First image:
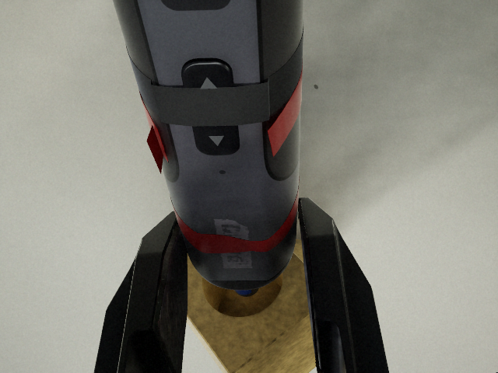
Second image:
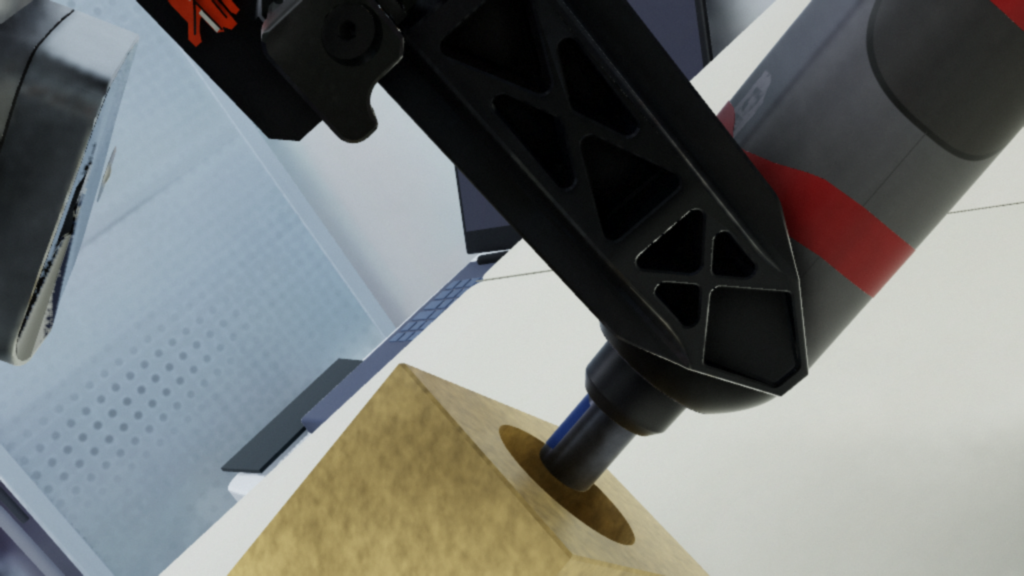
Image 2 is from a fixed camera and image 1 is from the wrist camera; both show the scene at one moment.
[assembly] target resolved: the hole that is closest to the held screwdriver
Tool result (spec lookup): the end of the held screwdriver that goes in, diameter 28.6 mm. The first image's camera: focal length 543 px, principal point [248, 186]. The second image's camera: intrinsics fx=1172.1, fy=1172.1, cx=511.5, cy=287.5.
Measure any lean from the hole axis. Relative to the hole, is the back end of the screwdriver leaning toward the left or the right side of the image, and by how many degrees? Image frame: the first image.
Toward the right side, 6 degrees
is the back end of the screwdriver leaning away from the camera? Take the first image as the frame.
no
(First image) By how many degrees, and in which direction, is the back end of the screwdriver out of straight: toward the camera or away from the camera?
5°, toward the camera
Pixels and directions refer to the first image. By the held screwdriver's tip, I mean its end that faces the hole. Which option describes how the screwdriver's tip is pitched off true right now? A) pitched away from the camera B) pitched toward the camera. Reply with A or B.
A
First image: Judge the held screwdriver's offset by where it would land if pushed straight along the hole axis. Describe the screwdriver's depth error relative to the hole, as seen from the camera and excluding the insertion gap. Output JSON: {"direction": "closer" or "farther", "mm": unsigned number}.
{"direction": "closer", "mm": 3.5}
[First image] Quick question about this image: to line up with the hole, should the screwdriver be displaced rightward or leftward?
It should be displaced leftward.
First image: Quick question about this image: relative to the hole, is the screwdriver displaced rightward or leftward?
It's displaced rightward.
